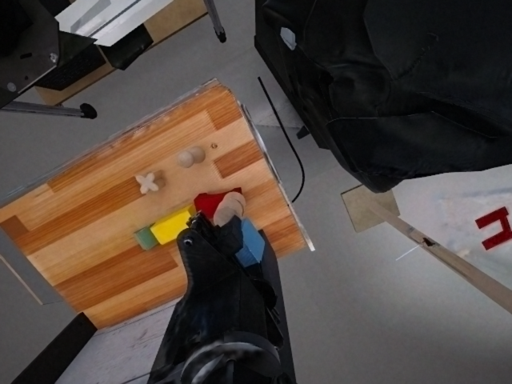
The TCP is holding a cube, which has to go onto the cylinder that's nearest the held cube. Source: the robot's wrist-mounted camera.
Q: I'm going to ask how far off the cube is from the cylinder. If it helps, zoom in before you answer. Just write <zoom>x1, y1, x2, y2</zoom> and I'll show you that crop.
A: <zoom>190, 180, 290, 280</zoom>
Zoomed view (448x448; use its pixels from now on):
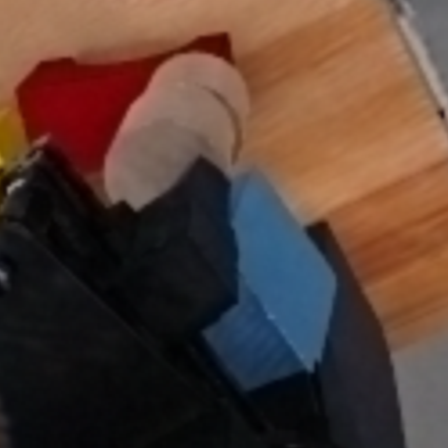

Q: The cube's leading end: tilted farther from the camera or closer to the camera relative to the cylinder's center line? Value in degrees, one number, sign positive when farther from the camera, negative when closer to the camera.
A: -11

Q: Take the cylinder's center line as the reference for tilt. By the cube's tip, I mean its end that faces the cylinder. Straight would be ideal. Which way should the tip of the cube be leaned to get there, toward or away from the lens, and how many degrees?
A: Away from the lens, 11°

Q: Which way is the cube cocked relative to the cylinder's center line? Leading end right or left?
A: Right

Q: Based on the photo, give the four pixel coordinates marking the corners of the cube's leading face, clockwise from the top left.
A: (137, 218), (256, 161), (337, 277), (219, 326)

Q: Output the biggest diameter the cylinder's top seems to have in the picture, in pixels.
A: 124

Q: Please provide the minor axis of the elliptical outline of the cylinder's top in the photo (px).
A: 112

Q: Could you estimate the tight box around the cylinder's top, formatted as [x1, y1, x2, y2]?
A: [103, 120, 226, 233]

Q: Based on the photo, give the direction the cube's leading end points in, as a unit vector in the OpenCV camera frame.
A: [0.16, -0.41, 0.90]

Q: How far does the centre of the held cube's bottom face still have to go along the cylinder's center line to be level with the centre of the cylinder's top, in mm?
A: 33.0 mm

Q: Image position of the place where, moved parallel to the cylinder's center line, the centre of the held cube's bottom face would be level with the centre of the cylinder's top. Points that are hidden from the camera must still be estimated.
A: (246, 184)

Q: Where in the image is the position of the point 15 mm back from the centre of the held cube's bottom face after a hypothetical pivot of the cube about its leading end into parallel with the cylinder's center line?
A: (232, 283)
